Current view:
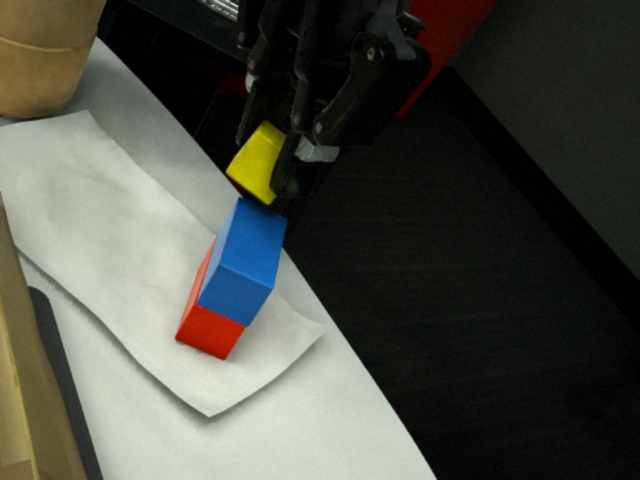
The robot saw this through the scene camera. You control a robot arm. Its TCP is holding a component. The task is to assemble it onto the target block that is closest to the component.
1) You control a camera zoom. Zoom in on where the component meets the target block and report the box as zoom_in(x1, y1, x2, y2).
zoom_in(100, 20, 390, 310)
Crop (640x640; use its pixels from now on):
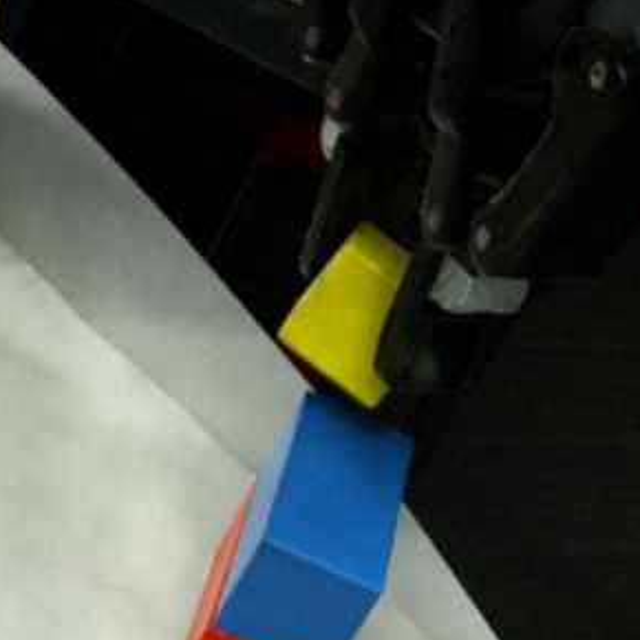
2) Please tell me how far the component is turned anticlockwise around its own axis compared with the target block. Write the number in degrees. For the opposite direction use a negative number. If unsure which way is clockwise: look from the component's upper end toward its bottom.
-8
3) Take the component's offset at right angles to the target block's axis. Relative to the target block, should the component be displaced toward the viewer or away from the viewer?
Toward the viewer
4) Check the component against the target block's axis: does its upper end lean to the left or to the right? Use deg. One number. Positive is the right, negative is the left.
9
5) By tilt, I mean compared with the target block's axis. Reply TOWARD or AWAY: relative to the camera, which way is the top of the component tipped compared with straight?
AWAY
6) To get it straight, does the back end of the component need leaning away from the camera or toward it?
Toward the camera
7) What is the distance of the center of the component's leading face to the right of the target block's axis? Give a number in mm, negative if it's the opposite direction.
-16.9
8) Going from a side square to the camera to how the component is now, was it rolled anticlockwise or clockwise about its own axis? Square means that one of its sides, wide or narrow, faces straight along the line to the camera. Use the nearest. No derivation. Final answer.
Anticlockwise
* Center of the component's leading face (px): [331, 358]
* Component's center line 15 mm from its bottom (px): [370, 310]
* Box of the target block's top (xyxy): [262, 386, 416, 593]
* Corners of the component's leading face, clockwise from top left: [294, 306], [385, 377], [370, 413], [273, 338]
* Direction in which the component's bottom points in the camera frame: [-0.62, 0.72, 0.30]
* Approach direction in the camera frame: [-0.46, 0.70, 0.55]
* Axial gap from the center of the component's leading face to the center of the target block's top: 7.7 mm
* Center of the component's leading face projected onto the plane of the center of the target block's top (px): [317, 382]
